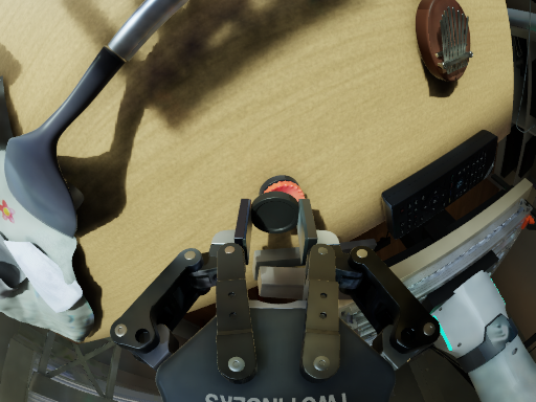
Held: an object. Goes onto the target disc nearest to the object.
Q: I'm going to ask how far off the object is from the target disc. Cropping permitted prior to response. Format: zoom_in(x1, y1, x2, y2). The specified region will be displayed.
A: zoom_in(200, 150, 330, 280)
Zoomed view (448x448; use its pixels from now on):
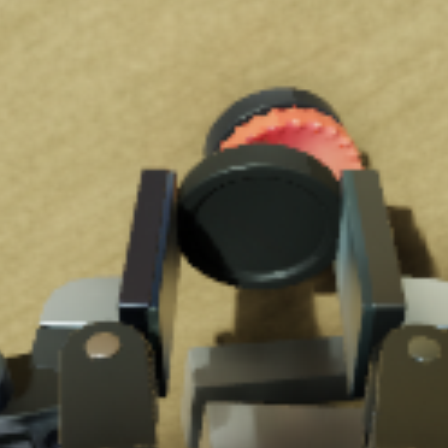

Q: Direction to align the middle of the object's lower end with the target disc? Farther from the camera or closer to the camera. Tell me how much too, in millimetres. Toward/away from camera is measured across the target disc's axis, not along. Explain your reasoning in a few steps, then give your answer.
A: Leading end at (260, 208), target disc at (290, 187)
Gap along the axis ≈ 14.0 mm
Pushed straight on, it lands at (246, 165)
Its miss has a component of 35.6 px closer to the camera
Scale that way ≈ 3.82 px/mm
Offset = 35.6 / 3.82 = 9.3 mm
=> Farther, 9.3 mm

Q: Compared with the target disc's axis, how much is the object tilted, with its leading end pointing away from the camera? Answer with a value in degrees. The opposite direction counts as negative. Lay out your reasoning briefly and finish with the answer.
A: Leading end at (260, 208)
10 mm back along its center line: (260, 246)
If it were straight, that would be at (271, 242)
The difference has a component of 0.4 px farther from the camera
At about 4.09 px/mm, that's 0.4 / 4.09 = 0.1 mm
Its rear end leans asin(0.1 / 10) = 1° that way, so its leading end points closer to the camera
=> -1

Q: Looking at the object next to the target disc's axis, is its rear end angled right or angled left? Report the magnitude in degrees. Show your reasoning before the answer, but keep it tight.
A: Leading end at (260, 208)
10 mm back along its center line: (260, 246)
If it were straight, that would be at (271, 242)
The difference has a component of 11.6 px left
At about 5.6 px/mm, that's 11.6 / 5.6 = 2.1 mm
Its rear end leans asin(2.1 / 10) = 12° that way, so its leading end points right
=> Left, 12°

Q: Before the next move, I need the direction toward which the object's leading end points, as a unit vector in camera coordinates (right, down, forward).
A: [0.02, -0.65, 0.76]

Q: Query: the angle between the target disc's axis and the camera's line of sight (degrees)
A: 40°

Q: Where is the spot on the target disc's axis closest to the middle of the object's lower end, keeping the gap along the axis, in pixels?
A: (306, 230)
